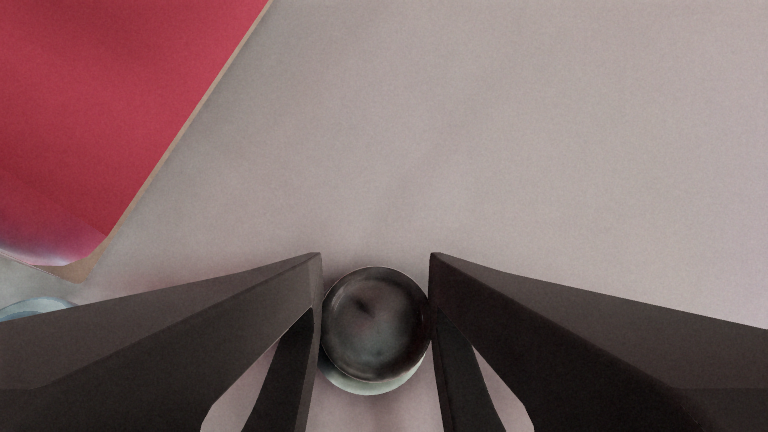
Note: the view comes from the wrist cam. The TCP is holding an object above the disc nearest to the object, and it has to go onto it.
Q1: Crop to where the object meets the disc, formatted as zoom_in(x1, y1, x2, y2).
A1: zoom_in(260, 222, 470, 432)
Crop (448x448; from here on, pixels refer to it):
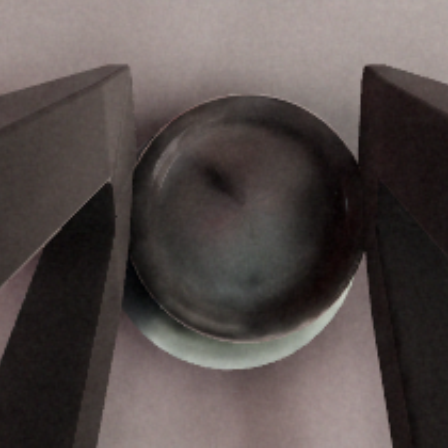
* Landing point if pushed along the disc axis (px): (247, 220)
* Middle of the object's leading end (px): (247, 214)
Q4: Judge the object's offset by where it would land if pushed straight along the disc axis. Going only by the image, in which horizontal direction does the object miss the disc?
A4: Rightward
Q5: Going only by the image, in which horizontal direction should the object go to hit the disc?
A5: Leftward
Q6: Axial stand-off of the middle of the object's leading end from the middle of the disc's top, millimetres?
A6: Unclear when looking along the axis: probably 0 to 7 mm. A side view would settle it.
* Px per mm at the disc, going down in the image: 8.9
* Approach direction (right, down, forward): [-0.01, 0.43, 0.90]
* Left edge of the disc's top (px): (103, 226)
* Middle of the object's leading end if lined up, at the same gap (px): (231, 221)
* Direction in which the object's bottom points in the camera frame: [0.00, 0.47, 0.88]
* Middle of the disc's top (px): (231, 227)
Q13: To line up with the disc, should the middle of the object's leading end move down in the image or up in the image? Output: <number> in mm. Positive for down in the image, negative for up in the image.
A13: 0.8
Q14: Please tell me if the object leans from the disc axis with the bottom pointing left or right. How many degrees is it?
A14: Right, 1°
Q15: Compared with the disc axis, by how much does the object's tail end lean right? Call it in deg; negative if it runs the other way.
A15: -1
